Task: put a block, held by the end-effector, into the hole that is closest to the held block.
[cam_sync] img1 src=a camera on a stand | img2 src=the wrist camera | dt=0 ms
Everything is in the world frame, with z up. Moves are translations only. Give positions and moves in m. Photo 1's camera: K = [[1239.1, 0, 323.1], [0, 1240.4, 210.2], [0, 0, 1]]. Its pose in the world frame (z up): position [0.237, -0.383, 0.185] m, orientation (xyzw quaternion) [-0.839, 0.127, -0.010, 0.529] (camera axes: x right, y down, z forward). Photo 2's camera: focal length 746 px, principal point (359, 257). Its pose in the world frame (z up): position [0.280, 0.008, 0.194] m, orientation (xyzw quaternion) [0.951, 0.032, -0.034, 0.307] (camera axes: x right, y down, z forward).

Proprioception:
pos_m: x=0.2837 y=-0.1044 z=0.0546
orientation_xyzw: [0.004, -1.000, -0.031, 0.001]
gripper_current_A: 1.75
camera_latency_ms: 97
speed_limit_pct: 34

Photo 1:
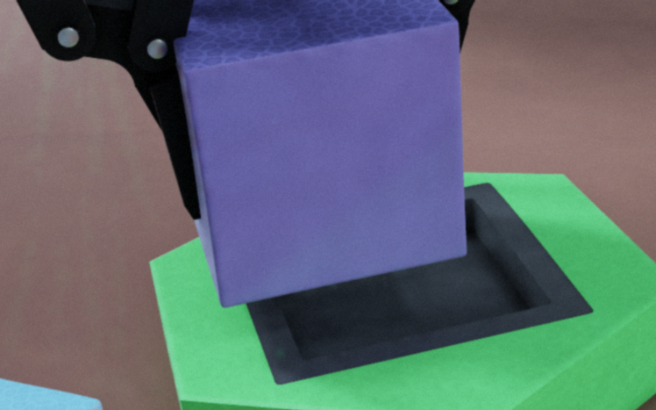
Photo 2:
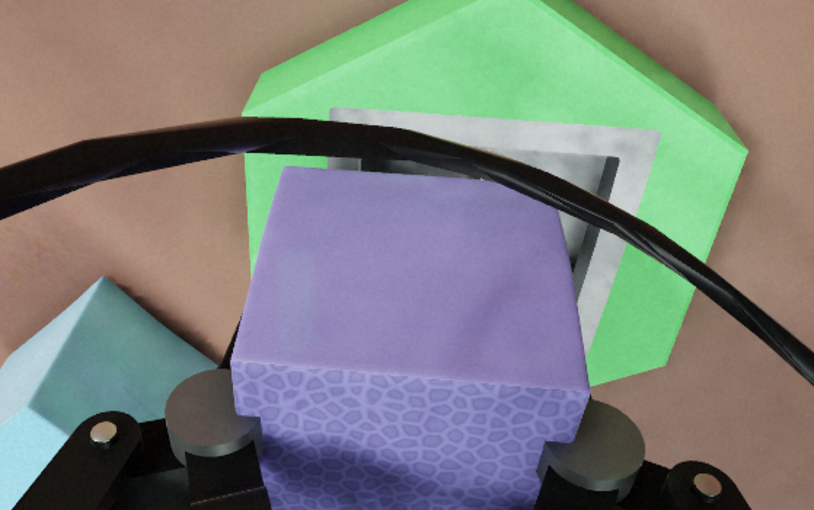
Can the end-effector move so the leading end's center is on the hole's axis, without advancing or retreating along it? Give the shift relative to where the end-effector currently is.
x=0.0177 y=-0.0032 z=0.0000

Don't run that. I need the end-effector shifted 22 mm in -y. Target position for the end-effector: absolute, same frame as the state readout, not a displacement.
x=0.2837 y=-0.1264 z=0.0546
